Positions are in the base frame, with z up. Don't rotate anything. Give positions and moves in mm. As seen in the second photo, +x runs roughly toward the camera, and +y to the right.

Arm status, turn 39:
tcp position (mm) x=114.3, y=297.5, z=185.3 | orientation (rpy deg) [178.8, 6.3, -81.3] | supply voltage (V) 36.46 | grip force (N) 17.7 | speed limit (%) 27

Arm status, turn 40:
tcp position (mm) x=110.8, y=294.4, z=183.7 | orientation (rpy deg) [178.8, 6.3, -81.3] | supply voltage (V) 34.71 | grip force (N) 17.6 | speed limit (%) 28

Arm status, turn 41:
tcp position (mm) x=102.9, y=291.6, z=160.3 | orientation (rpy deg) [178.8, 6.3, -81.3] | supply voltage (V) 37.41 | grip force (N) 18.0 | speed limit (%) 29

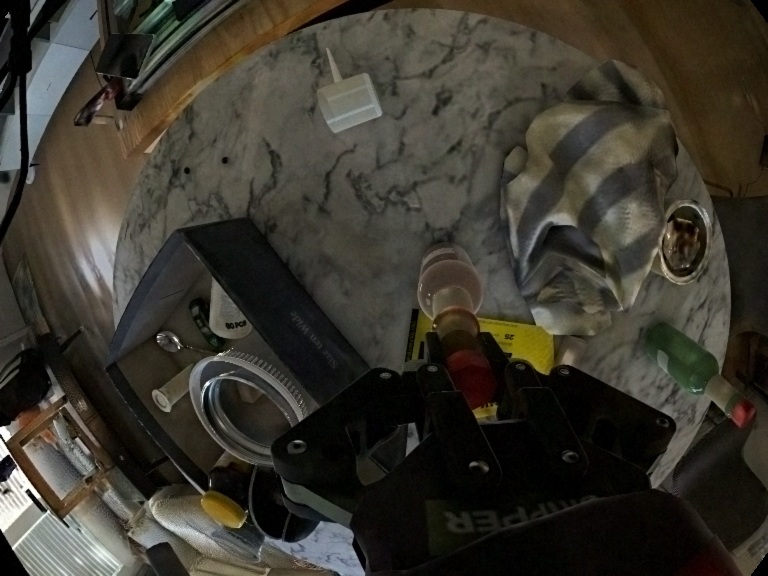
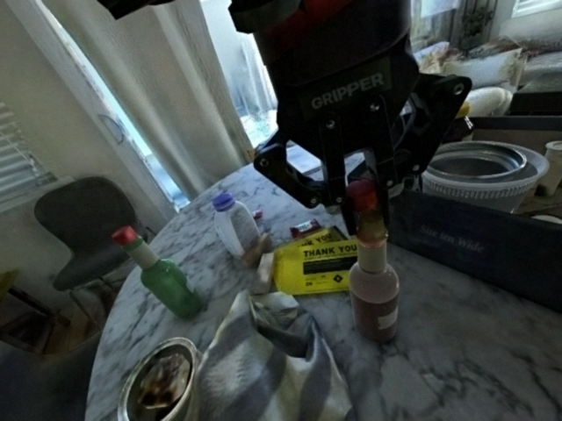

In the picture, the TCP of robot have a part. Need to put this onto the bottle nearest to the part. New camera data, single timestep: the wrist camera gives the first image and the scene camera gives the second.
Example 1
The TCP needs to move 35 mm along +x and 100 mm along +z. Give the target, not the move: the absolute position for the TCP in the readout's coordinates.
x=137.9, y=291.6, z=260.3
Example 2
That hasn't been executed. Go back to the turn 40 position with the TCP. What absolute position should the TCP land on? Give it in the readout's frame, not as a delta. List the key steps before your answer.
Now at x=102.9, y=291.6, z=160.3
Move by x=7.9, y=2.8, z=23.4
x: 102.9 + 7.9 = 110.8
y: 291.6 + 2.8 = 294.4
z: 160.3 + 23.4 = 183.7
Final answer: x=110.8, y=294.4, z=183.7
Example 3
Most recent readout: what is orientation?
[178.8, 6.3, -81.3]
